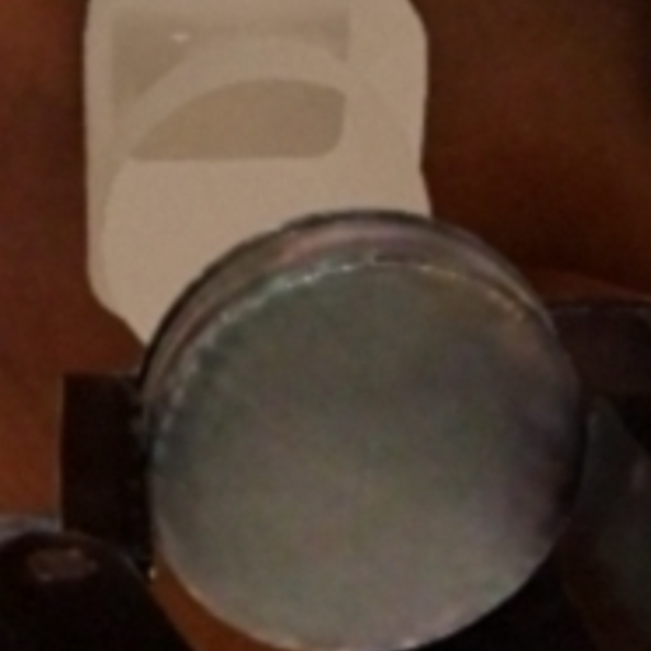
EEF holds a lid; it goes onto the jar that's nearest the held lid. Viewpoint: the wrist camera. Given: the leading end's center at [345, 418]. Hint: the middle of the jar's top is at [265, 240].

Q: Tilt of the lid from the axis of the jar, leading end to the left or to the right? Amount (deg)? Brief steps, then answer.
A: Leading end at [345, 418]
10 mm back along its center line: [362, 462]
If it were straight, that would be at [357, 467]
The difference has a component of 6.7 px to the right
At about 10.67 px/mm, that's 6.7 / 10.67 = 0.6 mm
Its back end leans asin(0.6 / 10) = 3° that way, so its leading end points to the left
Final answer: left, 3°
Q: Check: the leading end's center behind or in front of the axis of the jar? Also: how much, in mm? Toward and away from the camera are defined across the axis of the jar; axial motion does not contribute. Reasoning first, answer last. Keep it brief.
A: Leading end at [345, 418], jar at [265, 240]
Gap along the axis ≈ 31.7 mm
Pushed straight on, it lands at [314, 290]
Its miss has a component of 59.8 px away from the viewer
Scale that way ≈ 7.95 px/mm
Offset = 59.8 / 7.95 = 7.5 mm
Final answer: behind, 7.5 mm
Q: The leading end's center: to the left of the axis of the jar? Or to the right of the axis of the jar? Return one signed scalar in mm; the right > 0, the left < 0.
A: 4.3
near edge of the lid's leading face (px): [301, 214]
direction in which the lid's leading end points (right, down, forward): [-0.01, -0.43, 0.90]
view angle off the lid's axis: 27°
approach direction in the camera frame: [0.04, -0.48, 0.88]
